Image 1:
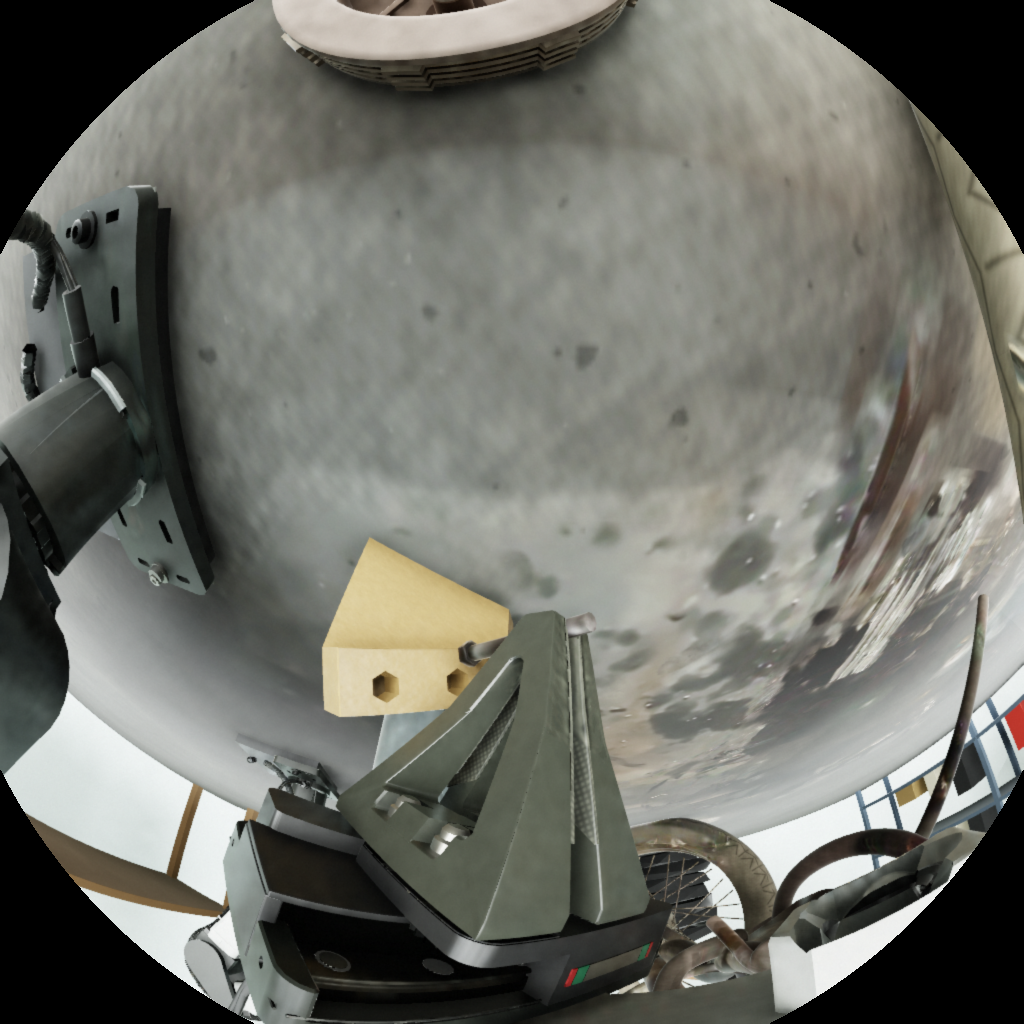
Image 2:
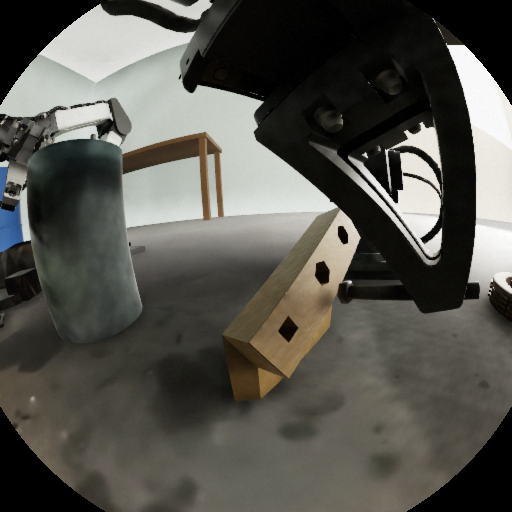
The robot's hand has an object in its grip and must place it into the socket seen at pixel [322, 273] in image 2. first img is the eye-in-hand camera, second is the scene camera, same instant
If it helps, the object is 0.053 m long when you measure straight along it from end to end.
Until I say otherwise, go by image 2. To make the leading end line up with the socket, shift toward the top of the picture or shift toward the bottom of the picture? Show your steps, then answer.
Leading end at (341, 292), socket at (322, 273)
Gap along the axis ≈ 4.4 mm
Pushed straight in, it lands at (332, 292)
Its miss has a component of 21.0 px toward the bottom of the picture
Scale that way ≈ 2.45 px/mm
Offset = 21.0 / 2.45 = 8.6 mm
Answer: Up

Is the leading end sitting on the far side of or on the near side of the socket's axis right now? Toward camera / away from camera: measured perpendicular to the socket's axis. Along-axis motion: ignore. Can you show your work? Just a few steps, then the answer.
Image 2: leading end at (341, 292), socket at (322, 273)
Image 1: leading end at (466, 654), socket at (458, 682)
Let g be the gap along the axis, d the offset away from image 2's camera, and s the offset downward in image 2
s ≈ 8.6 mm
In image 2 it looks 6.5 mm out along the axis: 0.8 g + 0.6 d - 0.04 s = 6.5
In image 1 it looks 2.6 mm out along the axis: 0.56 g - 0.7 d + 0.45 s = 2.6
Solving: g = 4.5 mm, d = 5.4 mm
Answer: Far side

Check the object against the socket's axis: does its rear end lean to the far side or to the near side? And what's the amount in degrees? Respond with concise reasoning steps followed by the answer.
If it were straight, the object would be seen about 58° from end-on
It's seen about 60° from end-on
Its rear end leans 60 - 58 = 2° to the far side, so its leading end points to the near side
Answer: Far side, 2 degrees

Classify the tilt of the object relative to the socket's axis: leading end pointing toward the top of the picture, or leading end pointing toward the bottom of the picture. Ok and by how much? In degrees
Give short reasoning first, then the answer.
Leading end at (341, 292)
50 mm back along its center line: (470, 290)
If it were straight, that would be at (469, 271)
The difference has a component of 19.5 px toward the bottom of the picture
At about 3.35 px/mm, that's 19.5 / 3.35 = 5.8 mm
Its rear end leans asin(5.8 / 50) = 7° that way, so its leading end points toward the top of the picture
Answer: Up, 7 degrees
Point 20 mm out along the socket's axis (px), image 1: (493, 684)
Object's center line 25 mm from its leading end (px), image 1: (516, 642)
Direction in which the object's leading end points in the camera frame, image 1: [-0.69, 0.40, 0.61]
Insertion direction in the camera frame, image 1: [-0.66, 0.30, 0.68]
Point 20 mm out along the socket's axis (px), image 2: (367, 264)
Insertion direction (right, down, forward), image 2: [-0.55, 0.20, 0.81]
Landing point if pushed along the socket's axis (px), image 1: (459, 654)
